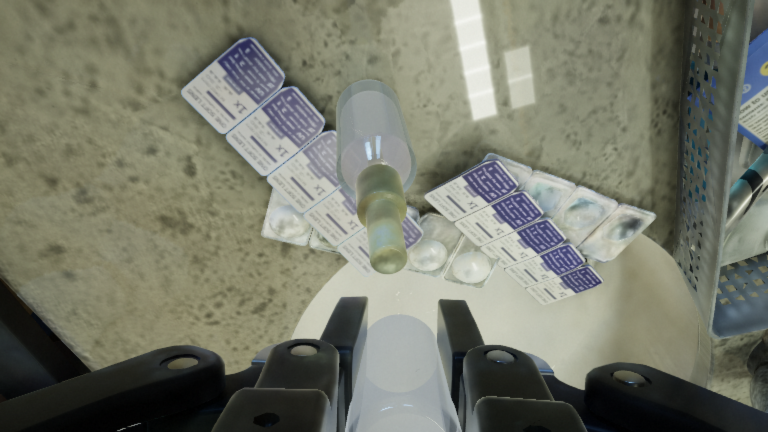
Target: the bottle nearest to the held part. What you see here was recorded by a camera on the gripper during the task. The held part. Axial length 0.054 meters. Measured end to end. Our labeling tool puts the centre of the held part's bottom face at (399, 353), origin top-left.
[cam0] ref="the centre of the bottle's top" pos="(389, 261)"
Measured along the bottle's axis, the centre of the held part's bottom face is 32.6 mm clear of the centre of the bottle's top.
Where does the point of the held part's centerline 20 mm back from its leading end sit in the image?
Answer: (400, 380)
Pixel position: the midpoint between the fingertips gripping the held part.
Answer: (401, 336)
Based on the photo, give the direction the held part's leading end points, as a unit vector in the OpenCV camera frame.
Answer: [0.02, -0.03, 1.00]
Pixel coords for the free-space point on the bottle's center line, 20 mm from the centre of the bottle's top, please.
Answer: (394, 306)
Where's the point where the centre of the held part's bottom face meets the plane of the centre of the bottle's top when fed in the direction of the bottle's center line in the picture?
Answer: (389, 273)
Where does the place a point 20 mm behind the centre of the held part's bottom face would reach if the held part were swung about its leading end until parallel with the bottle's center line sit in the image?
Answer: (407, 420)
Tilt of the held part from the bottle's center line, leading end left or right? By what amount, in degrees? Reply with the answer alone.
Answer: 1° right
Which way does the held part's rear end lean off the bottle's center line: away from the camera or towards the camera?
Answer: Towards
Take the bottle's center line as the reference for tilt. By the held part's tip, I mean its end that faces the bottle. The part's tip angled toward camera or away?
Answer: away
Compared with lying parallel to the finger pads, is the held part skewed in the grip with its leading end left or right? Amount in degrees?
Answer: 1° left
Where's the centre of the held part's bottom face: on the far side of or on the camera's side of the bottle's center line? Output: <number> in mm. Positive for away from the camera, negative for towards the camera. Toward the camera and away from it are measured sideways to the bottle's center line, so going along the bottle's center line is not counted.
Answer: +5
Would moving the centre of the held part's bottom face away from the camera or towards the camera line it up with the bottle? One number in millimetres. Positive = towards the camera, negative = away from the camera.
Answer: +5
